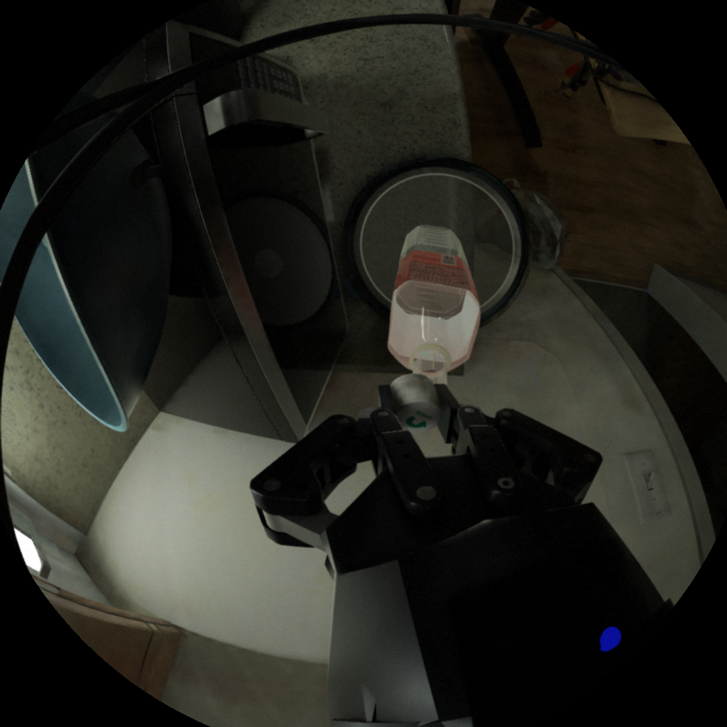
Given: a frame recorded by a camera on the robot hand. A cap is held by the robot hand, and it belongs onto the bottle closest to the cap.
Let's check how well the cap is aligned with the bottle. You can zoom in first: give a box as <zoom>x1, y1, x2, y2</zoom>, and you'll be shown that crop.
<zoom>350, 320, 490, 460</zoom>
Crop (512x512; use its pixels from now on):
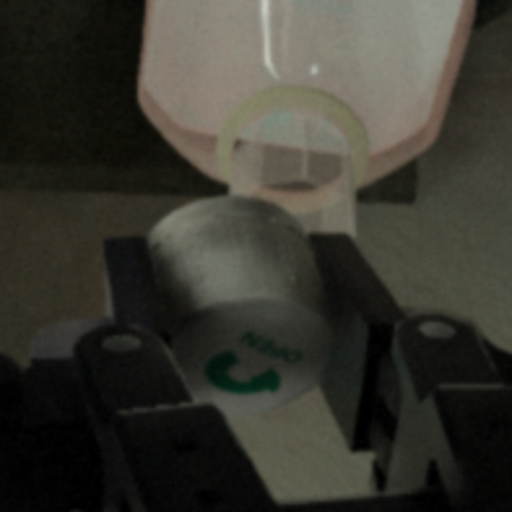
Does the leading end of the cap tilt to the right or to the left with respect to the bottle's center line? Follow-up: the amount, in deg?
left, 13°
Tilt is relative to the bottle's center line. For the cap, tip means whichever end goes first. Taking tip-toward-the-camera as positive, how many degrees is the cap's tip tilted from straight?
-3 degrees
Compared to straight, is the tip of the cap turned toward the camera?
No
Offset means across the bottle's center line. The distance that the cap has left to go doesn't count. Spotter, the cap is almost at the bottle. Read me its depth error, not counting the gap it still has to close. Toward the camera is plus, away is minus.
+6.8 mm
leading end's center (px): (221, 263)
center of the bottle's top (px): (292, 223)
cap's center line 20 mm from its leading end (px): (238, 349)
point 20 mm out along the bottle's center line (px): (287, 302)
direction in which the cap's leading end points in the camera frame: [-0.01, -0.61, 0.79]
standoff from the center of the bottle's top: 18.2 mm
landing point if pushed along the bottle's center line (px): (230, 192)
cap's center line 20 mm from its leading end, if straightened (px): (209, 353)
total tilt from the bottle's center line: 13°
